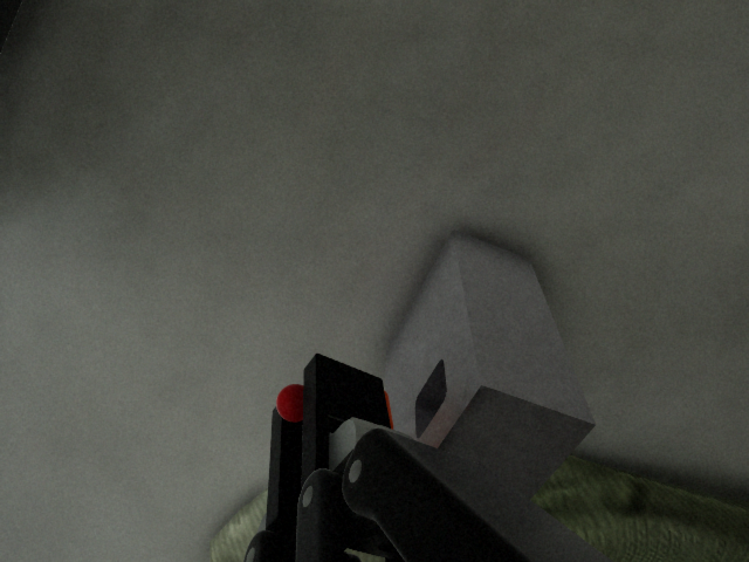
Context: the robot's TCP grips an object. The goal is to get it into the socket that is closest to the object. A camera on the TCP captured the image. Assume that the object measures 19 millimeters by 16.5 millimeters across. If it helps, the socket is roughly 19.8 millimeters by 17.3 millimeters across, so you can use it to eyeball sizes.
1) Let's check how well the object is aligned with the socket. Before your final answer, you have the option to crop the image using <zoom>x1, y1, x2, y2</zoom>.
<zoom>240, 312, 490, 562</zoom>
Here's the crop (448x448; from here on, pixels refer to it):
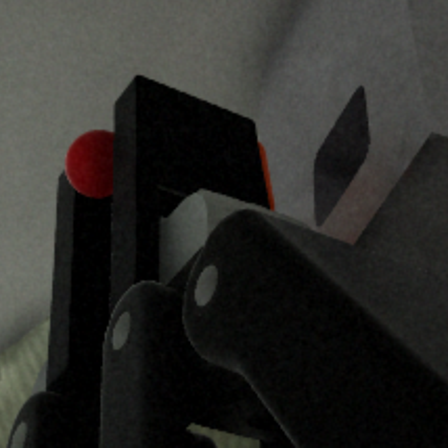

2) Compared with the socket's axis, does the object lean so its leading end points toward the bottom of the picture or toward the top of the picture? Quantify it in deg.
1° down

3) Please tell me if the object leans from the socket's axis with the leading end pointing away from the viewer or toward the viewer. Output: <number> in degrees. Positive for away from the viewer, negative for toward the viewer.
14

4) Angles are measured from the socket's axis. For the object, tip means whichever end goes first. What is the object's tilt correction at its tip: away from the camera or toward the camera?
The tip needs 14° toward the camera.

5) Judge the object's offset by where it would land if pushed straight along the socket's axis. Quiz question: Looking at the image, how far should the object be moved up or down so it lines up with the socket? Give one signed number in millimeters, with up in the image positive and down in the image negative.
+13 mm

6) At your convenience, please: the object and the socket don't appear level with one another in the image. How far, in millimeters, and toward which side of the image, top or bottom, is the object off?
Toward the bottom, 13 mm

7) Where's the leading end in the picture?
[244, 211]

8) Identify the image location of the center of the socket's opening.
[339, 155]

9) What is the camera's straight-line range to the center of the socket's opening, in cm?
16.8 cm

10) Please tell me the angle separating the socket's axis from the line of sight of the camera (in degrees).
71

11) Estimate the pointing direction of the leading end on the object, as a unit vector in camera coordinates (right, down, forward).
[0.84, 0.38, 0.39]

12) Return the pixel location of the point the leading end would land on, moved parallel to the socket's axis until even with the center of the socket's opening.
[312, 233]
